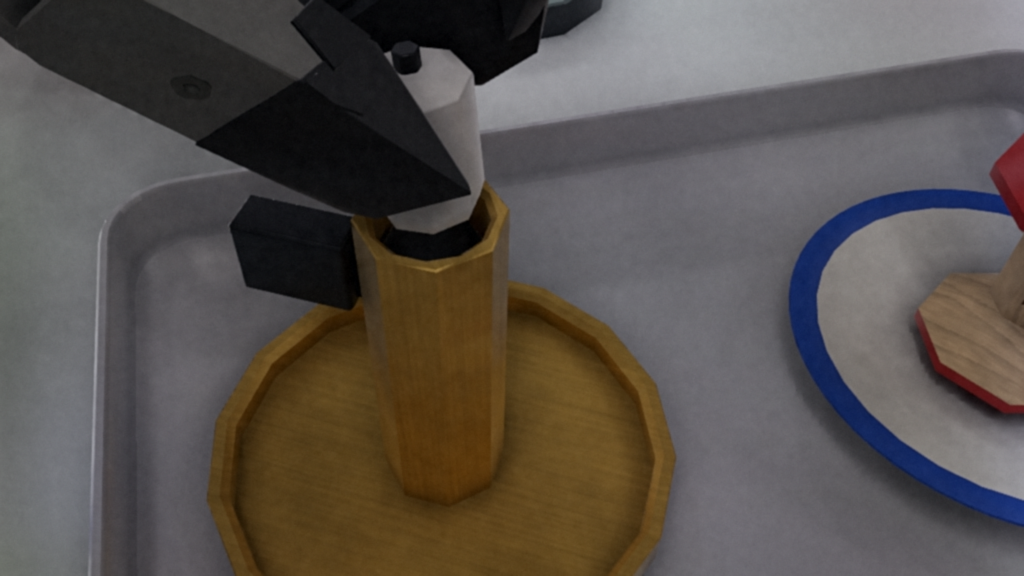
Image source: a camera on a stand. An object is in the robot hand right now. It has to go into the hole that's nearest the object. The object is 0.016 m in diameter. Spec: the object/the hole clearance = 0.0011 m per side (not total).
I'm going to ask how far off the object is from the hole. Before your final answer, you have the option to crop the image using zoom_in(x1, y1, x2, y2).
zoom_in(250, 0, 630, 380)
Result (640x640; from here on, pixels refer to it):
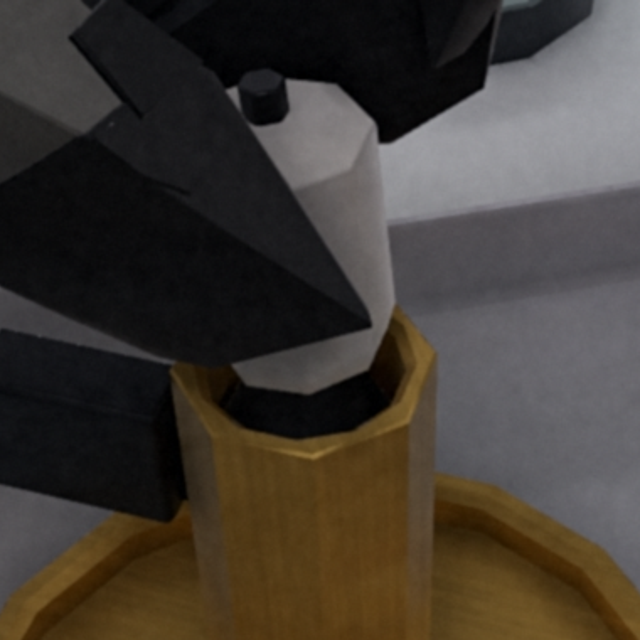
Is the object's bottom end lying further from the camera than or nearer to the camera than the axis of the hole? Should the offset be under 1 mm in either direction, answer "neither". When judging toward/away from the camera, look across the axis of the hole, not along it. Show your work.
Bottom at (303, 339), hole at (305, 360)
Gap along the axis ≈ 2.9 mm
Pushed straight in, it lands at (305, 362)
Its miss has a component of 2.7 px nearer to the camera
Scale that way ≈ 7.37 px/mm
Offset = 2.7 / 7.37 = 0.4 mm
=> neither
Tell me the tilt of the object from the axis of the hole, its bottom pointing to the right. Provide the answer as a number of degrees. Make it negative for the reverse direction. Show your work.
Bottom at (303, 339)
20 mm back along its center line: (273, 155)
If it were straight, that would be at (293, 157)
The difference has a component of 20.1 px to the left
At about 12.27 px/mm, that's 20.1 / 12.27 = 1.6 mm
Its upper end leans asin(1.6 / 20) = 5° that way, so its bottom points to the right
=> +5
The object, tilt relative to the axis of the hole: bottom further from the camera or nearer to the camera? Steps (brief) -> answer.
Bottom at (303, 339)
20 mm back along its center line: (273, 155)
If it were straight, that would be at (293, 157)
The difference has a component of 4.2 px further from the camera
At about 7.26 px/mm, that's 4.2 / 7.26 = 0.6 mm
Its upper end leans asin(0.6 / 20) = 2° that way, so its bottom points nearer to the camera
=> nearer
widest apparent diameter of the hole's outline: 207 px
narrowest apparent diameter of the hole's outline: 141 px
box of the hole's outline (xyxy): [202, 292, 408, 434]
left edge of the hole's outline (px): (199, 365)
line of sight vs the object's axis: 50°
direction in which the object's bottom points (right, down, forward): [0.06, 0.69, 0.72]
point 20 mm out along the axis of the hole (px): (294, 183)
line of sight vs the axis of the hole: 47°
